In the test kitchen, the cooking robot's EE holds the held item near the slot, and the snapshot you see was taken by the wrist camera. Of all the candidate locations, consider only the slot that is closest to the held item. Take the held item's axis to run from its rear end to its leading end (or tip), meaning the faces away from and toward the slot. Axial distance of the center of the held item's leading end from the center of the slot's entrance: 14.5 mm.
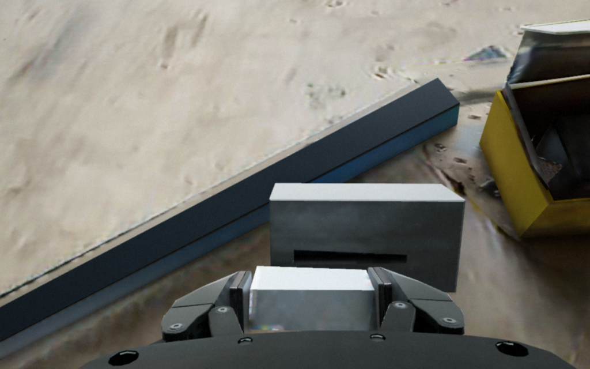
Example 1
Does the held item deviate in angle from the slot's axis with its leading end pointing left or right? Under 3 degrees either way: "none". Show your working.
Leading end at (311, 268)
10 mm back along its center line: (311, 279)
If it were straight, that would be at (311, 279)
The difference has a component of 0.3 px left
At about 2.44 px/mm, that's 0.3 / 2.44 = 0.1 mm
Its rear end leans asin(0.1 / 10) = 1° that way, so its leading end points right
=> none
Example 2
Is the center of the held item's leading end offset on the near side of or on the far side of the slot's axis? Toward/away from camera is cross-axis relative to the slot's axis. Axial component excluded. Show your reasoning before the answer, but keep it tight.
Leading end at (311, 268), slot at (349, 256)
Gap along the axis ≈ 14.5 mm
Pushed straight in, it lands at (311, 254)
Its miss has a component of 6.4 px to the near side
Scale that way ≈ 1.97 px/mm
Offset = 6.4 / 1.97 = 3.2 mm
=> Near side
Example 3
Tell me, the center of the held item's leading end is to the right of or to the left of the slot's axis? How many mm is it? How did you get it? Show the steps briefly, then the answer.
Leading end at (311, 268), slot at (349, 256)
Gap along the axis ≈ 14.5 mm
Pushed straight in, it lands at (311, 254)
Its miss has a component of 38.2 px left
Scale that way ≈ 2.12 px/mm
Offset = 38.2 / 2.12 = 18.0 mm
=> Left, 18.0 mm
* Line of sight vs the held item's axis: 26 degrees
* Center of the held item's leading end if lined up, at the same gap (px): (353, 270)
